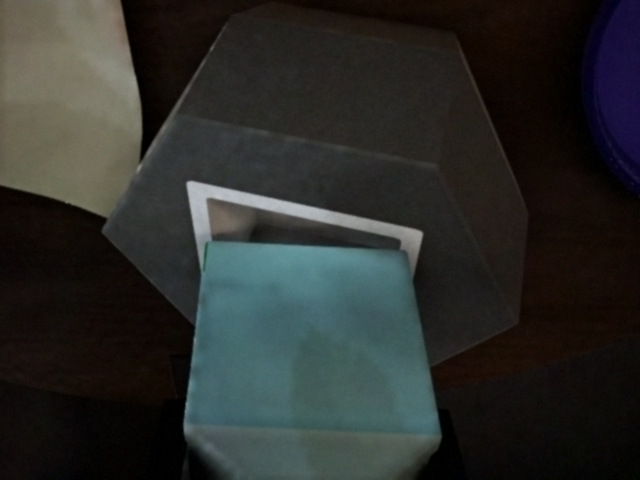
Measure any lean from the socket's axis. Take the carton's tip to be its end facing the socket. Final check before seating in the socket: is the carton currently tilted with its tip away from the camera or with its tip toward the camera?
It is tilted with its tip 11° away from the camera.
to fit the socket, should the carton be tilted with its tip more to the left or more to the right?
right
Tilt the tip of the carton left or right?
Right
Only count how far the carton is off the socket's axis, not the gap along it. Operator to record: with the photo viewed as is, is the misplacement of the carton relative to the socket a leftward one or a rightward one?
Rightward
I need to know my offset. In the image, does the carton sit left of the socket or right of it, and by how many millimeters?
Right of it, 3 mm
